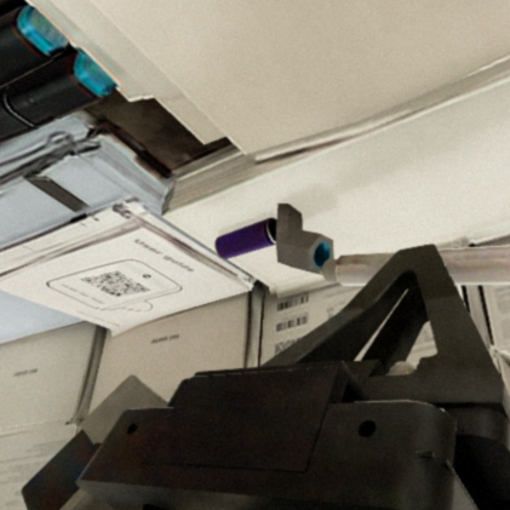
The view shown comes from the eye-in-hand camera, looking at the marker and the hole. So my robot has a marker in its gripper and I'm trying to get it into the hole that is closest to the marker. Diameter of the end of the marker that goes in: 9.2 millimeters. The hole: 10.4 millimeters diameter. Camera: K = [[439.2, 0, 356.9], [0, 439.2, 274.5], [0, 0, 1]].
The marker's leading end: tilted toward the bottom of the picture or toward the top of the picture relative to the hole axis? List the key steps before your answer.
Leading end at [319, 270]
50 mm back along its center line: [427, 267]
If it were straight, that would be at [426, 298]
The difference has a component of 30.3 px toward the top of the picture
At about 2.81 px/mm, that's 30.3 / 2.81 = 10.8 mm
Its rear end leans asin(10.8 / 50) = 12° that way, so its leading end points toward the bottom of the picture
=> down

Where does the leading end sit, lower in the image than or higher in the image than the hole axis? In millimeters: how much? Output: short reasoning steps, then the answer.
Leading end at [319, 270], hole at [322, 254]
Gap along the axis ≈ 2.5 mm
Pushed straight in, it lands at [315, 269]
Its miss has a component of 16.1 px toward the bottom of the picture
Scale that way ≈ 2.35 px/mm
Offset = 16.1 / 2.35 = 6.9 mm
=> 6.9 mm lower

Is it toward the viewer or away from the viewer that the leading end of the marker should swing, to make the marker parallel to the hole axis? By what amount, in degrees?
3° toward
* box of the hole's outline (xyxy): [314, 242, 329, 267]
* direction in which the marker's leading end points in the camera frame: [-0.82, 0.02, 0.57]
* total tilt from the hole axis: 13°
